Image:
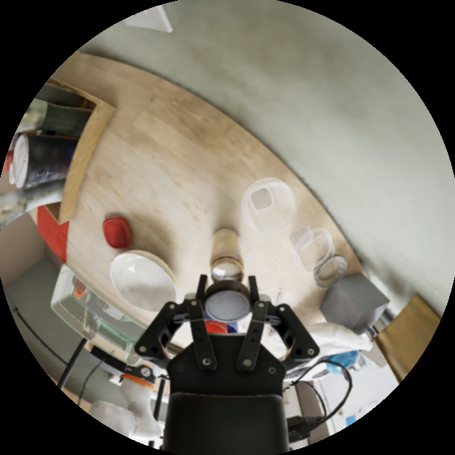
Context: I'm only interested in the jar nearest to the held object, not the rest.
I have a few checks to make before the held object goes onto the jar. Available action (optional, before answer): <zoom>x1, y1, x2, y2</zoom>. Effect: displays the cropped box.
<zoom>180, 240, 280, 340</zoom>
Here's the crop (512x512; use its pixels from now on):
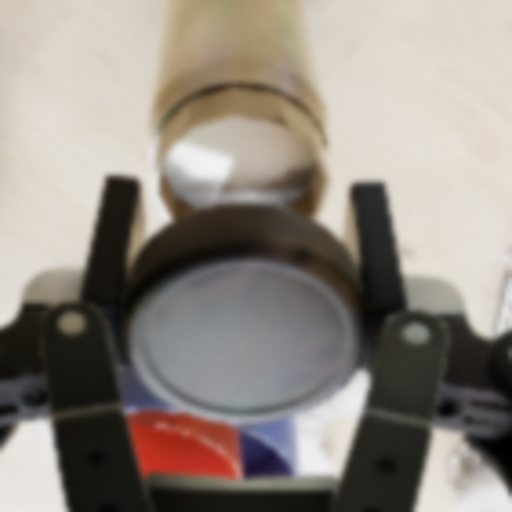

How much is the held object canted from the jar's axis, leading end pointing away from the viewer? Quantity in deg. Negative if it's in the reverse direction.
8

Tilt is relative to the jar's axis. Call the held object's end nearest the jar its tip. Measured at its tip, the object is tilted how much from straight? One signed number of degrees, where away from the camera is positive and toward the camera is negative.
+8°

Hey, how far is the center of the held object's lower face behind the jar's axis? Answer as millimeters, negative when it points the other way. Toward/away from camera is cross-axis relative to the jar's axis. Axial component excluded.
2.9
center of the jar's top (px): (240, 188)
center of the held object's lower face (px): (243, 297)
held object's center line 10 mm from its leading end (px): (245, 328)
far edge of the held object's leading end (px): (245, 381)
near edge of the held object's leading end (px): (241, 198)
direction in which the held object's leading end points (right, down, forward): [-0.03, -0.21, 0.98]
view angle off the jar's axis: 38°
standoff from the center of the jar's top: 33.6 mm
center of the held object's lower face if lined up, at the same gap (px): (242, 287)
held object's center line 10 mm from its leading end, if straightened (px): (244, 333)
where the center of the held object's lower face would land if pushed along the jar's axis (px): (241, 197)
